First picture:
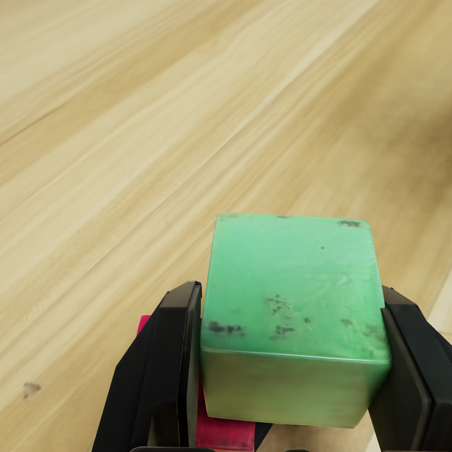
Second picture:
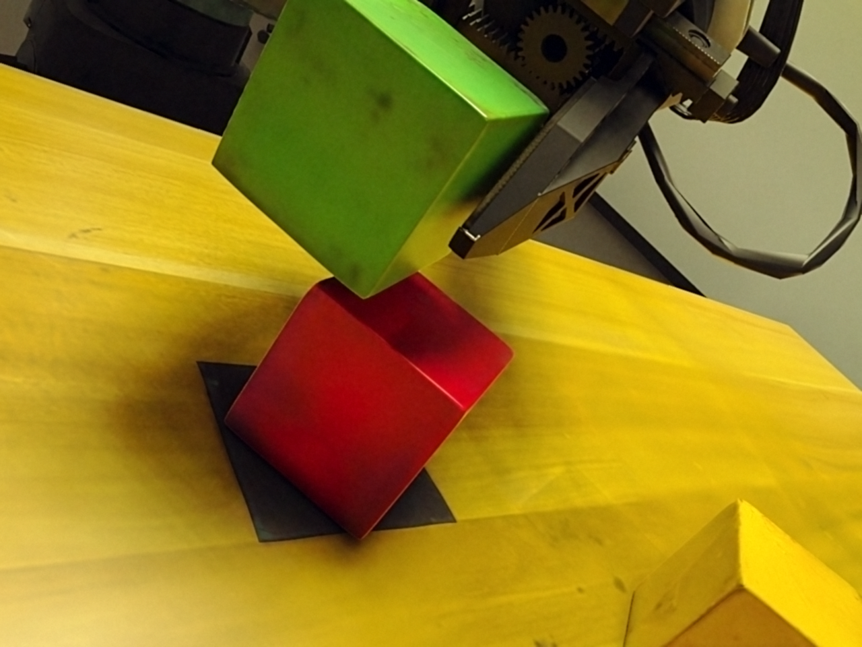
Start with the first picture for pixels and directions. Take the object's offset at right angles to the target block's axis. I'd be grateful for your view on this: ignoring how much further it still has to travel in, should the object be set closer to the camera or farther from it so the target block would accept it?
closer
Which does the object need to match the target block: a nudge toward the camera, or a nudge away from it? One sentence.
It needs a nudge toward the camera.
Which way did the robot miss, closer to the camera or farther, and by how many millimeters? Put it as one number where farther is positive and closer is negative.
+4.8 mm
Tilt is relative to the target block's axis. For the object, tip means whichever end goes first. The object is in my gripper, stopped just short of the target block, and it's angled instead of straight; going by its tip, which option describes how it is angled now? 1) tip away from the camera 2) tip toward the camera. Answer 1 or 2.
2
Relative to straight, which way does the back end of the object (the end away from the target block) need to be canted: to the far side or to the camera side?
Camera side
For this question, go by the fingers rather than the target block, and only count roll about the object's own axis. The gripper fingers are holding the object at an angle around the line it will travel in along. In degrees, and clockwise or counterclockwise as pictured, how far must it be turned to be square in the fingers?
3 degrees, counterclockwise
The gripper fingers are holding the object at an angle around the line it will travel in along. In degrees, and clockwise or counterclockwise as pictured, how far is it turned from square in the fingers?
3 degrees, clockwise
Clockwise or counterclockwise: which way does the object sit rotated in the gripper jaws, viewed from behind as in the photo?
Clockwise
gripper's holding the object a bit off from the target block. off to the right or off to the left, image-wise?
to the right
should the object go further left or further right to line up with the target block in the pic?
further left
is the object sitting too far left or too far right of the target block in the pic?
too far right
